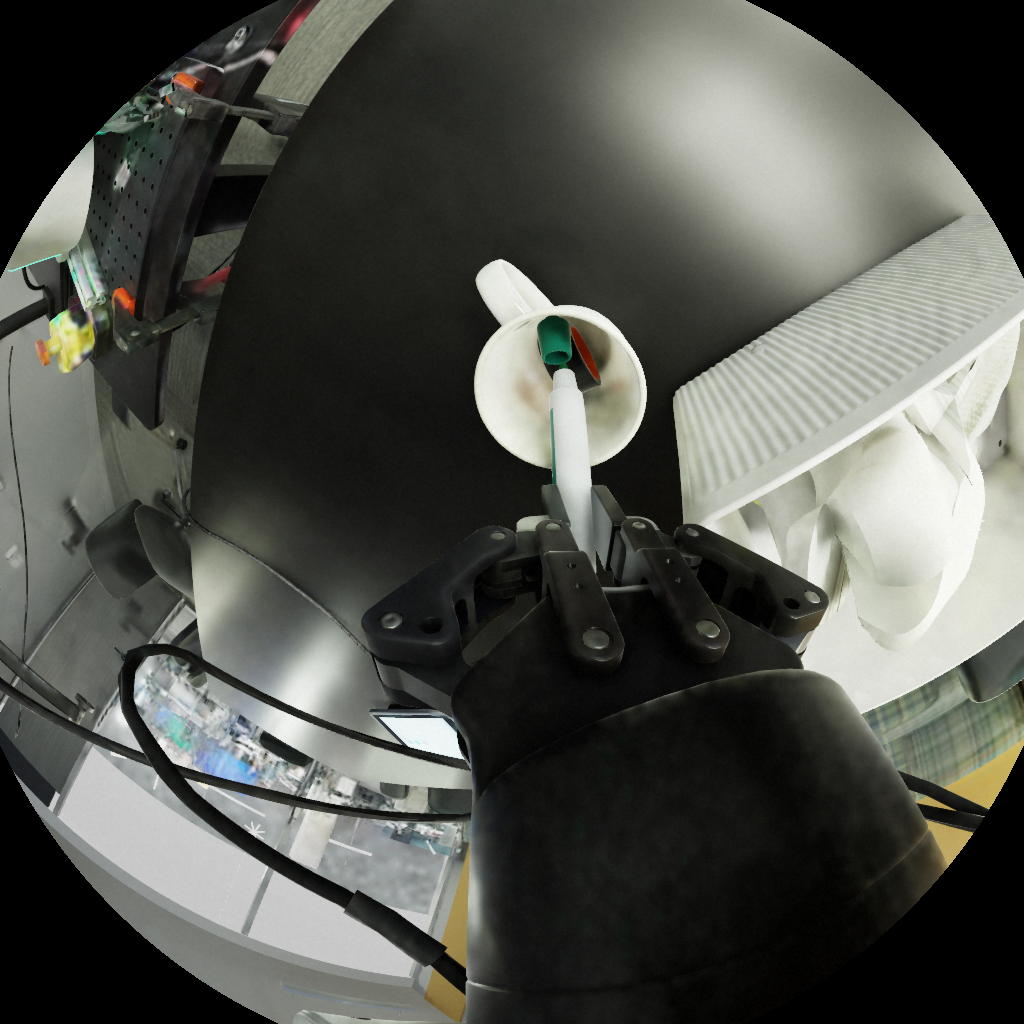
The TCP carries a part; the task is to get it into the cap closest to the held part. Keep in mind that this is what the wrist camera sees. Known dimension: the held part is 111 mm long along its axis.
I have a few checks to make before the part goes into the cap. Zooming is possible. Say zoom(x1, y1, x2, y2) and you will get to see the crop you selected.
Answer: zoom(500, 300, 640, 440)
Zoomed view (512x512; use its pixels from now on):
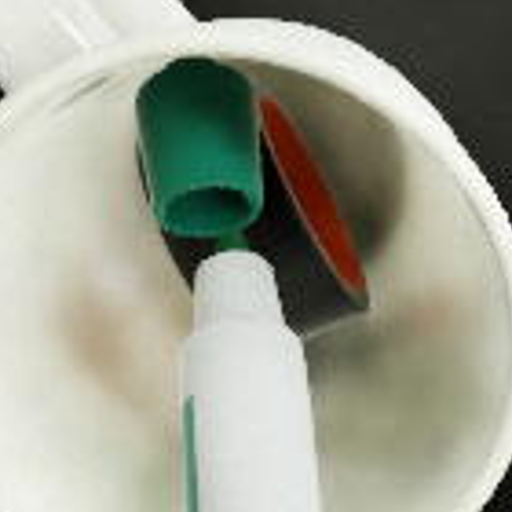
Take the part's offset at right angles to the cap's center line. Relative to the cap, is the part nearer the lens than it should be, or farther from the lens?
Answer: Nearer
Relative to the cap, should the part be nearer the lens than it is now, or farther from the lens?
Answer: Farther
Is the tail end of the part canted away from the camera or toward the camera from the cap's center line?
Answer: toward
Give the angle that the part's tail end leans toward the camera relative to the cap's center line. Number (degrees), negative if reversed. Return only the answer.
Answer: 7
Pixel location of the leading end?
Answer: (230, 235)
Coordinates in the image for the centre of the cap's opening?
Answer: (208, 211)
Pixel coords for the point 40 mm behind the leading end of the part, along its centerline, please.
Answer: (249, 467)
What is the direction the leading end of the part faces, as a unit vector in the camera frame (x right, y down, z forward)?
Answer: [0.00, -0.95, 0.30]
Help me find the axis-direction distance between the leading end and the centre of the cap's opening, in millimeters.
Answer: 7 mm
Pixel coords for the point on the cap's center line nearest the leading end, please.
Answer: (211, 248)
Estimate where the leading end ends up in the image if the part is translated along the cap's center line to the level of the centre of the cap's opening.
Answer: (227, 198)
